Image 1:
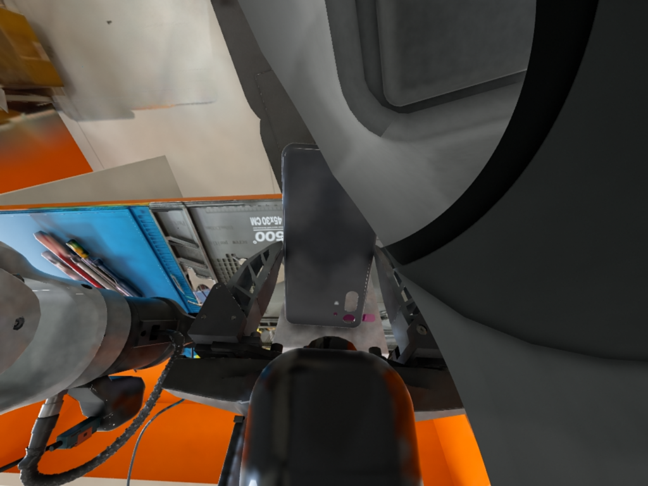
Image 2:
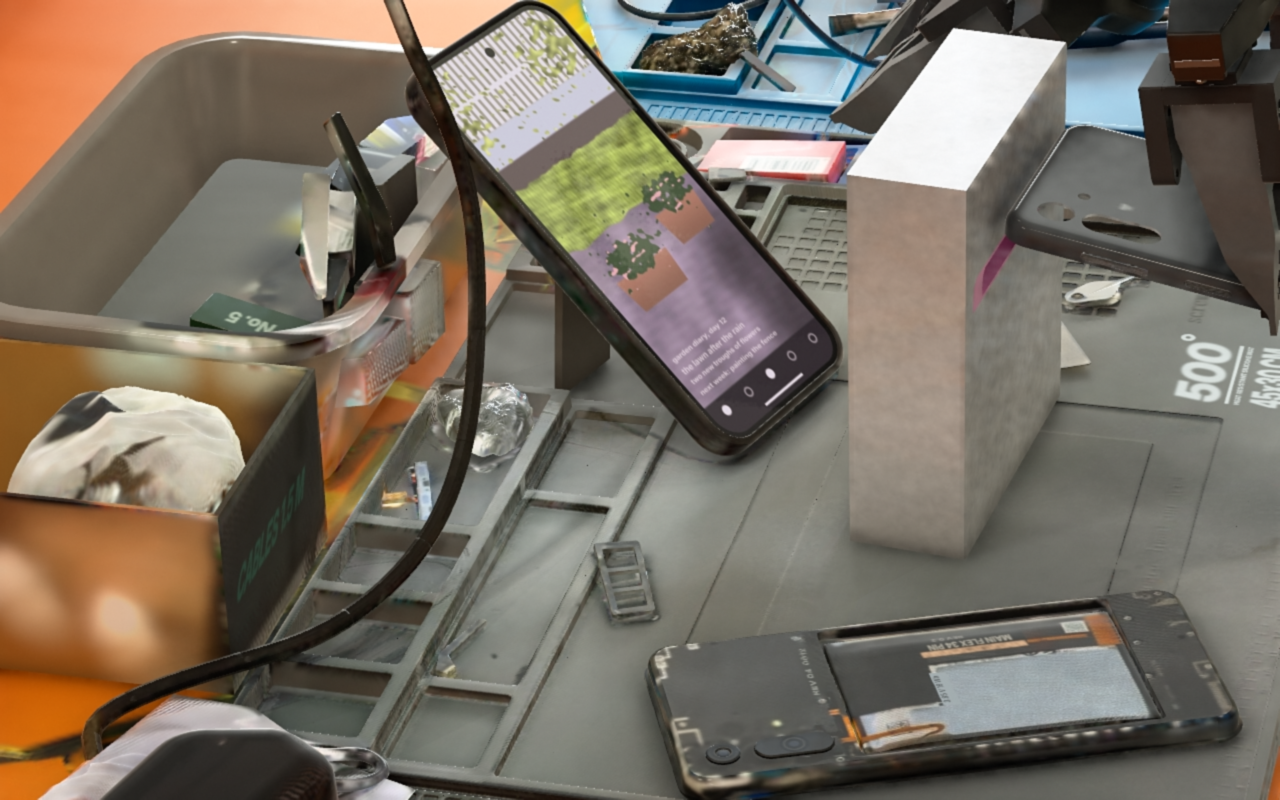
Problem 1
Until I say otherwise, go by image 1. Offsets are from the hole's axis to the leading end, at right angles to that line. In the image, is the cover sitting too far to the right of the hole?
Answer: No

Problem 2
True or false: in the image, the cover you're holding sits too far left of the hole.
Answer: True

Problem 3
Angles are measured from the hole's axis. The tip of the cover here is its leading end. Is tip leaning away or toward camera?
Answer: toward

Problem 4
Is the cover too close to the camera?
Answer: Yes.
